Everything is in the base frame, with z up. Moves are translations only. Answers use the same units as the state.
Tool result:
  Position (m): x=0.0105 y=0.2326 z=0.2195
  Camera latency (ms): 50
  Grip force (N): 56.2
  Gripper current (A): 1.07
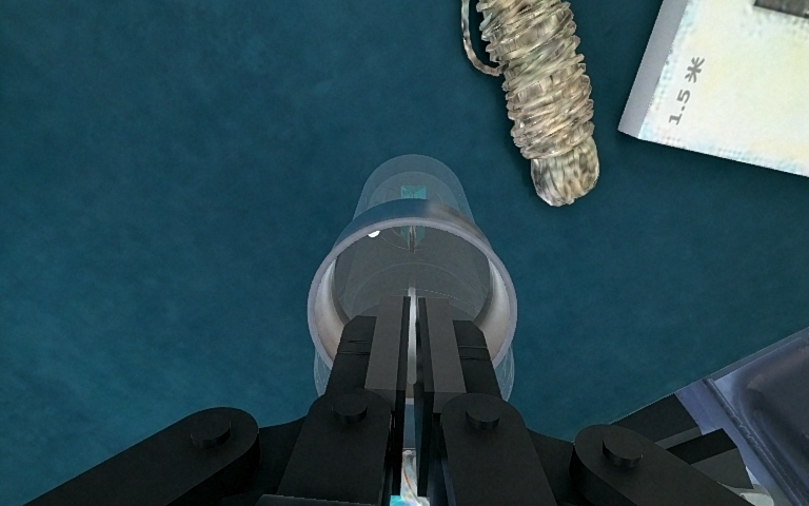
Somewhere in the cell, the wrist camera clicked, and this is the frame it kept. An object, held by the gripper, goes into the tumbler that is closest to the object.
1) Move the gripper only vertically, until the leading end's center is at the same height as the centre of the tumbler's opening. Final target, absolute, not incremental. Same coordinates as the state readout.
x=0.0105 y=0.2326 z=0.2181
